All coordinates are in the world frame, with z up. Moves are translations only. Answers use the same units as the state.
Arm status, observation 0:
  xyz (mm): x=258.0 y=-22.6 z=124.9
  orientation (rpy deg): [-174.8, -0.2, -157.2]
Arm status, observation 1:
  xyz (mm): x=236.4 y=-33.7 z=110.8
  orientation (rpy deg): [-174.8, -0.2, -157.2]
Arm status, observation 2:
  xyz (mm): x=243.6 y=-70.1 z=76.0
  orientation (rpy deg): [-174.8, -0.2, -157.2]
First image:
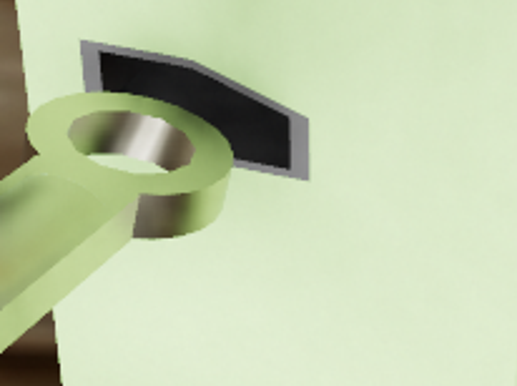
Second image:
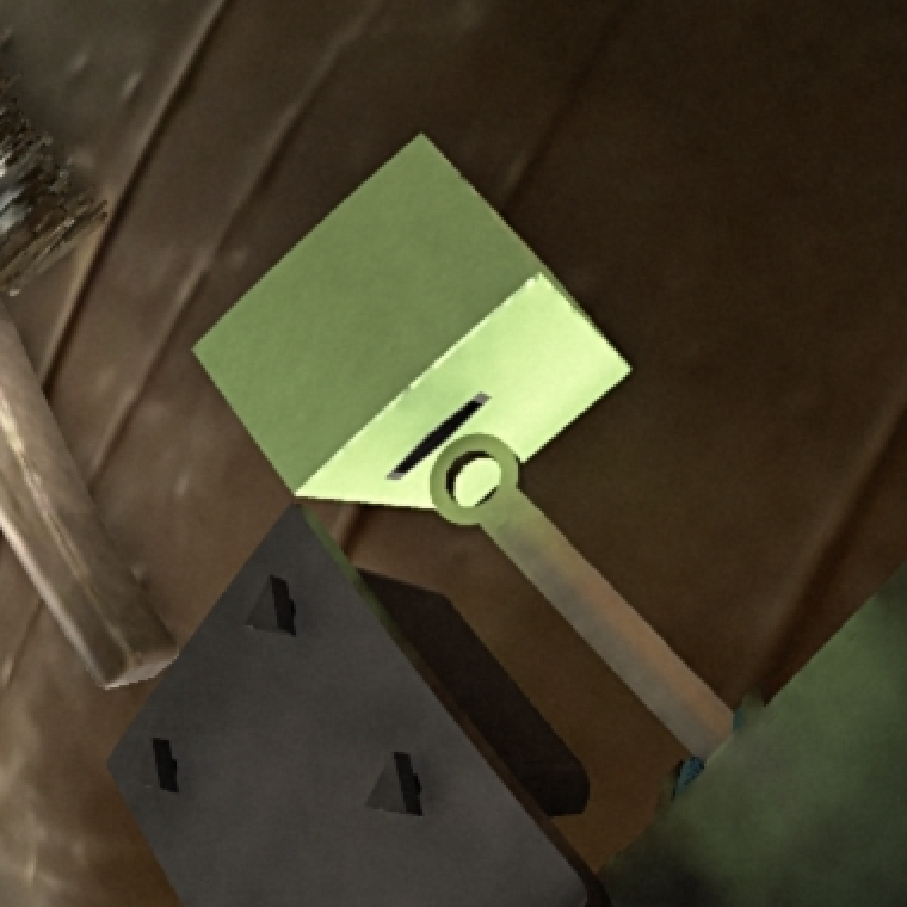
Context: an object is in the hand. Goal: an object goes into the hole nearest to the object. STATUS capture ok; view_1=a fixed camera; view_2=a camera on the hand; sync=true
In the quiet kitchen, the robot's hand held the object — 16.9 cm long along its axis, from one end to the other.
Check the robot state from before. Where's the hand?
x=243.6 y=-70.1 z=76.0
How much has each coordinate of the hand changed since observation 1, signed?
x=7.2 y=-36.4 z=-34.8
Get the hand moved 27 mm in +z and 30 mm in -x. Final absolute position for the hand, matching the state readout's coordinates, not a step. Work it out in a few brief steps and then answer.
Now at x=243.6 y=-70.1 z=76.0
Move by x=-30.0 y=0.0 z=27.0
x: 243.6 - 30.0 = 213.6
y: -70.1 + 0.0 = -70.1
z: 76.0 + 27.0 = 103.0
Final answer: x=213.6 y=-70.1 z=103.0
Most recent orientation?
[-174.8, -0.2, -157.2]
